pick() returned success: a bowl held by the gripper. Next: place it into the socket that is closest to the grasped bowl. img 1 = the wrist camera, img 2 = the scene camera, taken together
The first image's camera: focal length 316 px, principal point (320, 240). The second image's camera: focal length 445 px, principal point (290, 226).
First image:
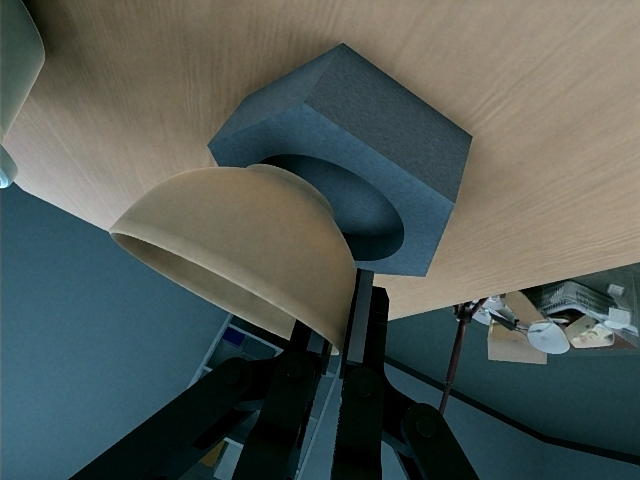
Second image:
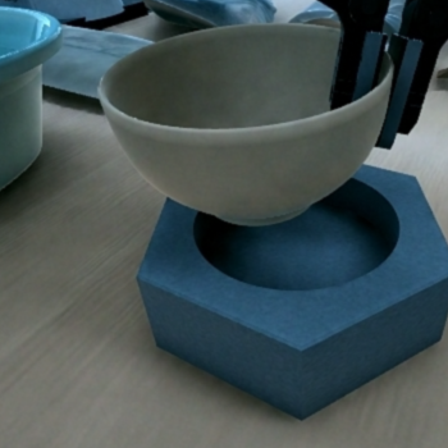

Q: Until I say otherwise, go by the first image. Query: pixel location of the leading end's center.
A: (288, 200)
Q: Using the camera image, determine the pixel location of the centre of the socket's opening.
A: (323, 216)
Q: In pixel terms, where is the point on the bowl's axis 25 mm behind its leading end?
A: (262, 244)
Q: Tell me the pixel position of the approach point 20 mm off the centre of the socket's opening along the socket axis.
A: (307, 249)
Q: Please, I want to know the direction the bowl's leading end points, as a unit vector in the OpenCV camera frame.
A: [0.41, -0.82, 0.38]
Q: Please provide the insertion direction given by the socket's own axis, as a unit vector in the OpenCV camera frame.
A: [0.39, -0.81, 0.44]
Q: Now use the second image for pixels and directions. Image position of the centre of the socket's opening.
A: (296, 218)
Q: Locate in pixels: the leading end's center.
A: (261, 189)
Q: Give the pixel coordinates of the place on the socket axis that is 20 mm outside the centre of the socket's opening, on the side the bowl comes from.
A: (295, 175)
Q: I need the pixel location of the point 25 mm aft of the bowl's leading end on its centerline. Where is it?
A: (254, 136)
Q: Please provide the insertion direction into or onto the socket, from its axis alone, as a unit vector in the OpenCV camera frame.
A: [0.01, 0.80, 0.60]
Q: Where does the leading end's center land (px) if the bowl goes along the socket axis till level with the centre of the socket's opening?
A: (261, 200)
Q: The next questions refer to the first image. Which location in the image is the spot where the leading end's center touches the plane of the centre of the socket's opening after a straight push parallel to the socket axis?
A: (292, 192)
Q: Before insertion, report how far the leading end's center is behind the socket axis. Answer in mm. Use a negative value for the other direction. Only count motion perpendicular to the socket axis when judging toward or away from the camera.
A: -6.8
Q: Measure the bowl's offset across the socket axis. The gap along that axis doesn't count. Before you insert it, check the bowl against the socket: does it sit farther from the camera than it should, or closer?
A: Closer
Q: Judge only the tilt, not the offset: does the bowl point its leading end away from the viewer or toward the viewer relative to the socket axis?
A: Toward
